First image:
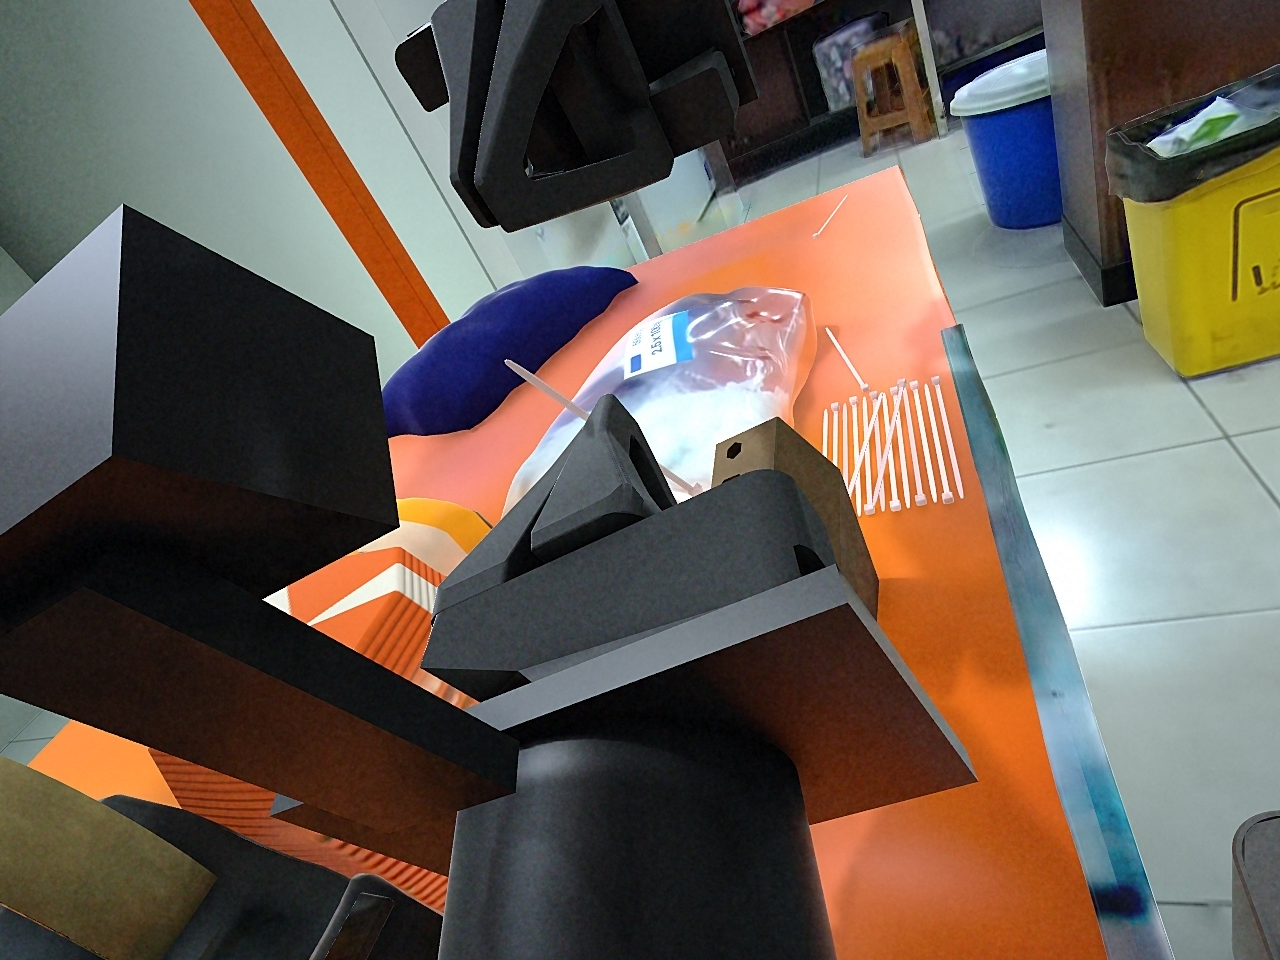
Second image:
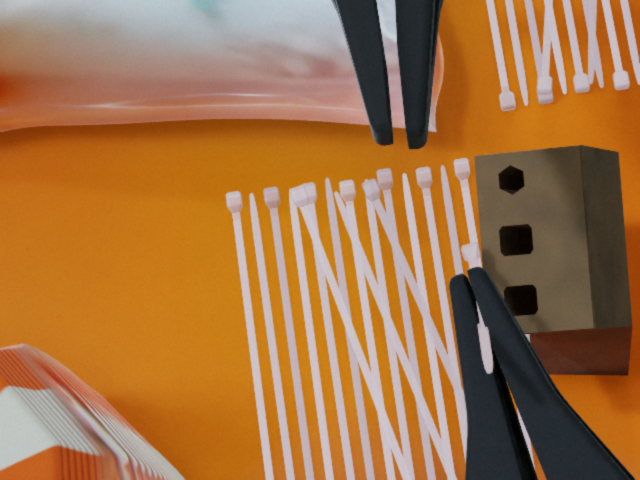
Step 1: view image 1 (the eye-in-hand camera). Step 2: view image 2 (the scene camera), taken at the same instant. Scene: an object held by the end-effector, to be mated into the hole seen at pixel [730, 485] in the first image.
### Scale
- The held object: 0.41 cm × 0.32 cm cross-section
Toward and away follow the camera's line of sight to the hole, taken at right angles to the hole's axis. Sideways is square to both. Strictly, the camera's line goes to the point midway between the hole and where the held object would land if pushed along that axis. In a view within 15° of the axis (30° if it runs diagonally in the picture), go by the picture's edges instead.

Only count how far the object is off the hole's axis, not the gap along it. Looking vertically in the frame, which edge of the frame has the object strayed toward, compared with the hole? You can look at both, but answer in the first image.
The bottom edge
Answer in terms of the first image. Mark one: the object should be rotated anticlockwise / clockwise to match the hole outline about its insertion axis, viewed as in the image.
clockwise
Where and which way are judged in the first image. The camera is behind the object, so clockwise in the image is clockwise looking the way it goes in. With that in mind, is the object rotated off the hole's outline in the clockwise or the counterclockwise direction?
It's rotated off in the counterclockwise direction.
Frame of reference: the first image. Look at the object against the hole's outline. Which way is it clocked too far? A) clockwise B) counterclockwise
B
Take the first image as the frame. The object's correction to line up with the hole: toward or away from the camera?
Toward
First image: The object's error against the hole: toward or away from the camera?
Away
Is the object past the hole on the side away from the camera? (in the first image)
Yes
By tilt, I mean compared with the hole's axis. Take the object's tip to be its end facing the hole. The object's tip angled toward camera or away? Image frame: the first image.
away
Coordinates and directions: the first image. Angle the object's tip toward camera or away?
toward
